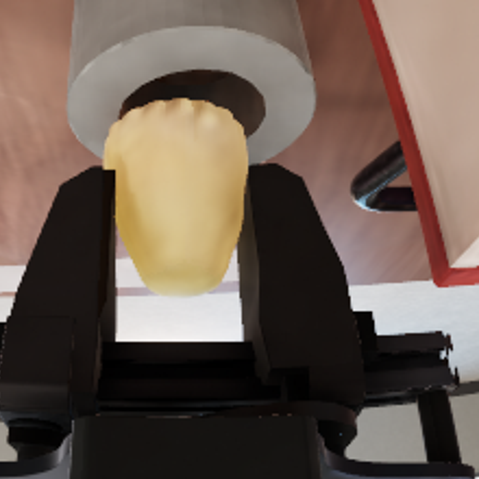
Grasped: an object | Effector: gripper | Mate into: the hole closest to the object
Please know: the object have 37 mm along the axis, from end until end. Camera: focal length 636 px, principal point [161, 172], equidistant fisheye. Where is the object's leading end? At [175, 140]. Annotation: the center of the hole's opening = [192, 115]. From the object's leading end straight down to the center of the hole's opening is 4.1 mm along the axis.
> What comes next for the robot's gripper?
Swing the object's rear end 5° farther from the camera, pivoting on its leading end. Shift the object 4 mm right and 4 mm closer to the camera. Then guide it straight in.

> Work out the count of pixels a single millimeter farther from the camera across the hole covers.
2.6

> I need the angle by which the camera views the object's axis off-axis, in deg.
52°

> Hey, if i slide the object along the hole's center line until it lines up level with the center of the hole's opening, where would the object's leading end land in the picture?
[174, 125]
